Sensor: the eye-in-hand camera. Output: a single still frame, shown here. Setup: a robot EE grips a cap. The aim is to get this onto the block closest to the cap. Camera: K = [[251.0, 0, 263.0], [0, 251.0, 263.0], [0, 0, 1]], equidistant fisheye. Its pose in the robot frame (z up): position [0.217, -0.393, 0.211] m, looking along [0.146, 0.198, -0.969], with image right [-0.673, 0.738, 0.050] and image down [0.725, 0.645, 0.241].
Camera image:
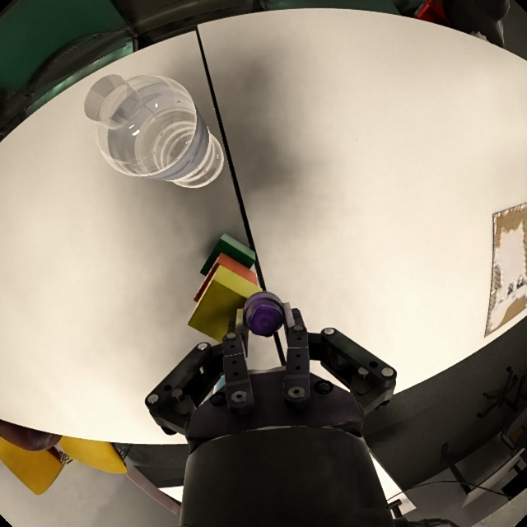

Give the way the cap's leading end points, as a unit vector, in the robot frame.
[0.04, 0.07, -1.00]

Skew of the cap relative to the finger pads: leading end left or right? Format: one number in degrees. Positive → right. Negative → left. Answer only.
0

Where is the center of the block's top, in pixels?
(224, 317)

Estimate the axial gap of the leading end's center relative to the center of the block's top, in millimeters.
5.5 mm

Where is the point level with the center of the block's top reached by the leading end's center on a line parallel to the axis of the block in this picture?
(263, 306)

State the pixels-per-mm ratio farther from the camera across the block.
1.1

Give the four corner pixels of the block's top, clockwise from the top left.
(212, 278), (265, 308), (236, 350), (186, 325)

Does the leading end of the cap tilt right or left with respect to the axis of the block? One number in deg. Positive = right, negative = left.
2

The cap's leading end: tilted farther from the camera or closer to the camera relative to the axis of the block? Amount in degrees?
farther, 4 deg

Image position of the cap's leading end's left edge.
(244, 308)

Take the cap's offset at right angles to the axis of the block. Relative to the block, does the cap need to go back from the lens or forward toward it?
Back from the lens, 11.8 mm.

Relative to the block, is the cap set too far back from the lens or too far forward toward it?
Too far forward toward the lens, 11.8 mm.

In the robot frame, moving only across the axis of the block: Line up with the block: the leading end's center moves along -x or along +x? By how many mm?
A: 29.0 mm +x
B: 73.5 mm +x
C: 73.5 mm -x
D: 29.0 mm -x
A

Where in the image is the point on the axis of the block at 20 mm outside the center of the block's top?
(222, 328)
